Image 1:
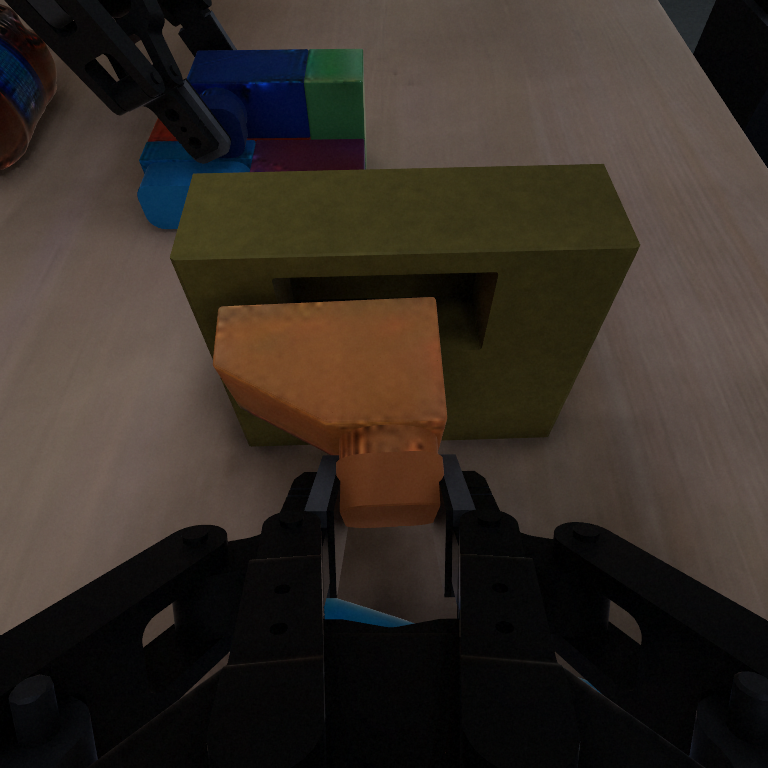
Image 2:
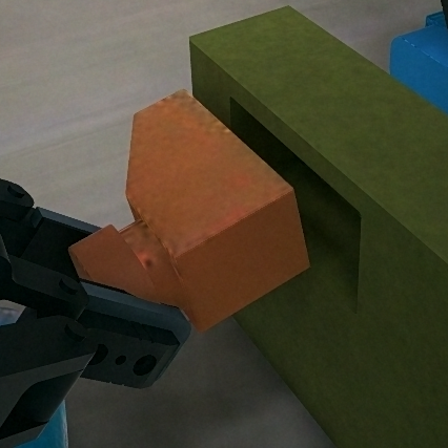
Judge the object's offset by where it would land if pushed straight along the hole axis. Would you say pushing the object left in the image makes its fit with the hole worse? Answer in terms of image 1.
Yes

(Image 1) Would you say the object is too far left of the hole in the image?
Yes

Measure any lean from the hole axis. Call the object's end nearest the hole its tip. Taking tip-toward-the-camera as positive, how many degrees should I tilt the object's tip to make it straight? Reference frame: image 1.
-10 degrees

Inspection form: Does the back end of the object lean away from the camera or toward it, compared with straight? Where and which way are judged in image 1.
The back end leans 10° away from the camera.

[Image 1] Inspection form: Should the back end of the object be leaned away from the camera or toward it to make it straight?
The back end should be leaned 10° toward the camera.
